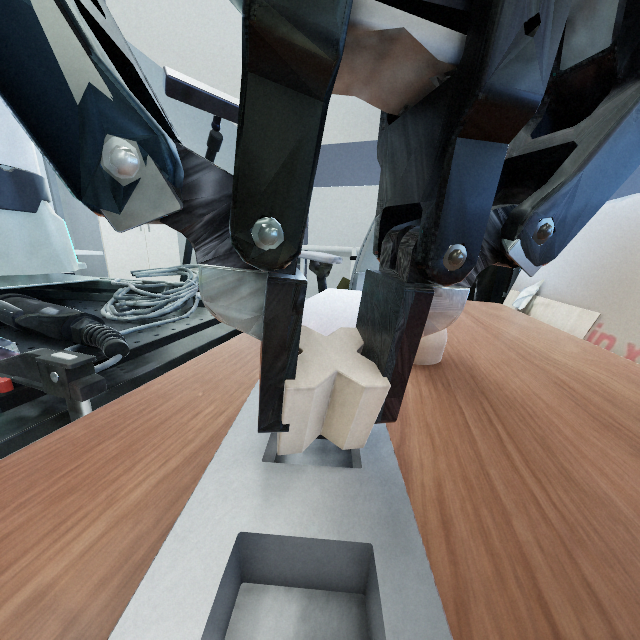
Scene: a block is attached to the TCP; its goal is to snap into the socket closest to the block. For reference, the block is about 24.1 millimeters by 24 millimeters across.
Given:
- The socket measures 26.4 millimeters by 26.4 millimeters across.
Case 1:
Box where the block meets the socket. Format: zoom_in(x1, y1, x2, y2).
zoom_in(170, 280, 410, 520)
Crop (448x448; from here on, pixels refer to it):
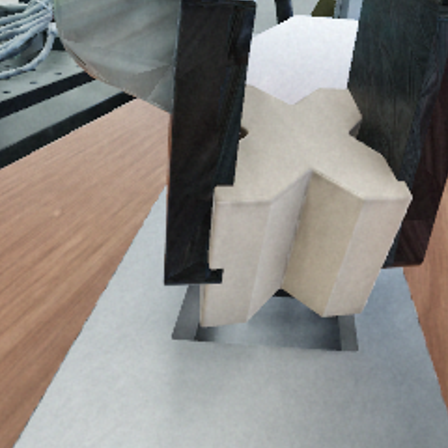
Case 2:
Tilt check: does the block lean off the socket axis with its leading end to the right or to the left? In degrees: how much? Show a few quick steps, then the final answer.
Leading end at [272, 250]
20 mm back along its center line: [294, 159]
If it were straight, that would be at [278, 138]
The difference has a component of 16.1 px to the right
At about 6.79 px/mm, that's 16.1 / 6.79 = 2.4 mm
Its top leans asin(2.4 / 20) = 7° that way, so its leading end points to the left
=> Left, 7°
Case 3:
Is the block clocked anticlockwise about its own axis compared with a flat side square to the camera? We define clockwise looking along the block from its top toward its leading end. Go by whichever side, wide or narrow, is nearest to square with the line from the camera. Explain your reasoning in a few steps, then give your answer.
Across its leading end, its midline runs from [198, 253] to [341, 248]
Square to the camera, that would run from [202, 232] to [344, 269]
So it's rolled about 20° anticlockwise
=> Yes
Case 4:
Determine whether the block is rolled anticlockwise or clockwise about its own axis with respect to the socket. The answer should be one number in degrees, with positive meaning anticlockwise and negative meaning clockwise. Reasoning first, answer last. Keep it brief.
Across its leading end, its midline runs from [198, 253] to [341, 248]
Matched to the socket, that would run from [200, 238] to [344, 263]
So it's rolled about 14° anticlockwise
=> 14
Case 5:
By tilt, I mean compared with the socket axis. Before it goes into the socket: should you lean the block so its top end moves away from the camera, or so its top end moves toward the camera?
away
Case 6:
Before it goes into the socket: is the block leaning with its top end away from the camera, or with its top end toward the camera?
toward
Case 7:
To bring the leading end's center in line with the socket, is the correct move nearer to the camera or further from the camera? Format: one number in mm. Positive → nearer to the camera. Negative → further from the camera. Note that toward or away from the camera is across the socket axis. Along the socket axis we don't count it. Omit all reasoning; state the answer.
0.4
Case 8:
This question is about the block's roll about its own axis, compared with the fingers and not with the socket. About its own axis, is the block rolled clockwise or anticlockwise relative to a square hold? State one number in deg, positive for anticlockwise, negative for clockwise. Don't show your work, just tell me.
-1
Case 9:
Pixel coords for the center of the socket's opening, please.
[270, 280]
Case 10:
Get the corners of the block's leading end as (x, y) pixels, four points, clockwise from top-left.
[197, 196], [324, 195], [363, 316], [199, 328]
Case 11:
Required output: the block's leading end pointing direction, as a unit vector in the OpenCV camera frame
[-0.16, 0.84, 0.51]
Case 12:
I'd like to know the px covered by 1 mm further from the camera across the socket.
4.2
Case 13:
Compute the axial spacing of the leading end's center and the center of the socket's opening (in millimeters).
5.4 mm
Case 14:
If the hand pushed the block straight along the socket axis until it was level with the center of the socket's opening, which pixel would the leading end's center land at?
[271, 278]
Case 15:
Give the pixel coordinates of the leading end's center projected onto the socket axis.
[272, 252]
